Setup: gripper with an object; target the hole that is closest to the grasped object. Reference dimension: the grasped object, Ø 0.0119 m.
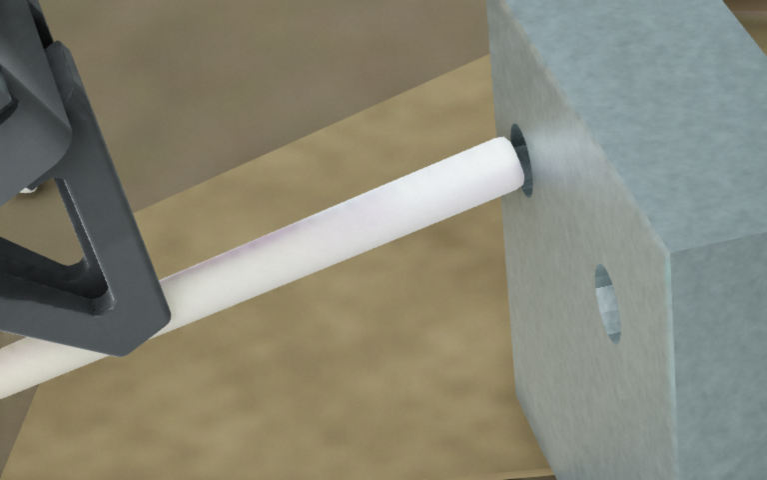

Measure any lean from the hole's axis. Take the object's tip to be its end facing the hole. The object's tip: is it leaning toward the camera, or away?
toward
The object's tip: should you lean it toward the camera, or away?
away
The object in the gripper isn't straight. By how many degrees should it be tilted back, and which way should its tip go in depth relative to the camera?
7.4°, tip away from the camera
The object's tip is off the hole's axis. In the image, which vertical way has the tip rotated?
Up
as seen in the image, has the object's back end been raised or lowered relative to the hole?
it's been lowered.
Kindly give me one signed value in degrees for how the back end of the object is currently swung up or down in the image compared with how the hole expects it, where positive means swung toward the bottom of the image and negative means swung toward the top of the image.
+10.9°
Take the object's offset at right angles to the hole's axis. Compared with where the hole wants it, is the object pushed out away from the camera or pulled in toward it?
Pulled in
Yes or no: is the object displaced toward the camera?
Yes
